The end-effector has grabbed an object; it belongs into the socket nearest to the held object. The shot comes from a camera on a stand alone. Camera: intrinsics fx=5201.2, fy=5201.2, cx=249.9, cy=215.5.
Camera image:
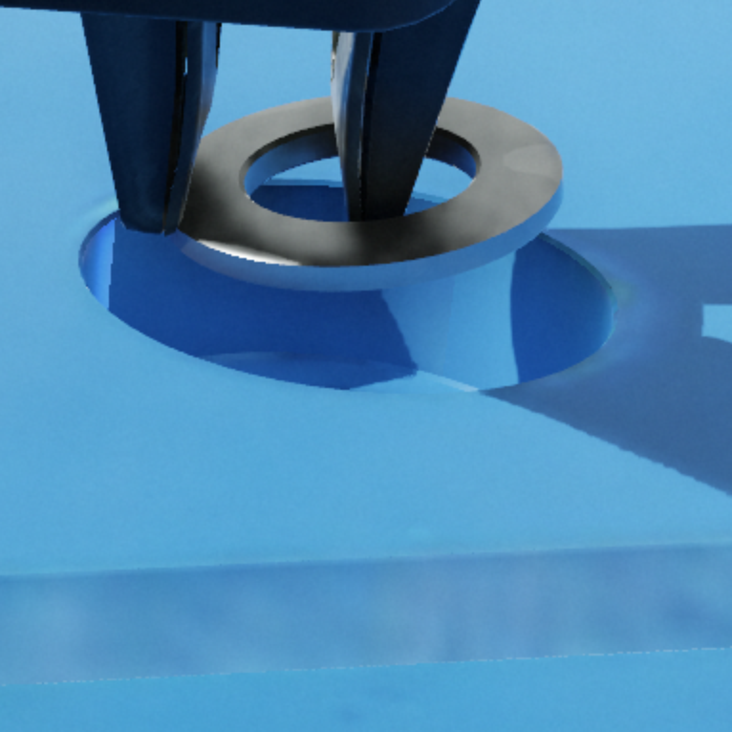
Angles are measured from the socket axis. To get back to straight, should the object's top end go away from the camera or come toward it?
Away
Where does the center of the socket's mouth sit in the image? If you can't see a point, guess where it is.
(348,281)
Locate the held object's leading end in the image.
(362,204)
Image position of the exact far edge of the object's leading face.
(369,121)
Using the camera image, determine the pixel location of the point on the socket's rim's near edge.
(336,388)
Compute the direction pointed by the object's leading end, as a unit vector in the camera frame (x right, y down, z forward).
[0.08, 0.90, 0.42]
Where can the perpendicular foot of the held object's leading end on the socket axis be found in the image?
(357,201)
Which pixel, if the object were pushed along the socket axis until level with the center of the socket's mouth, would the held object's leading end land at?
(353,283)
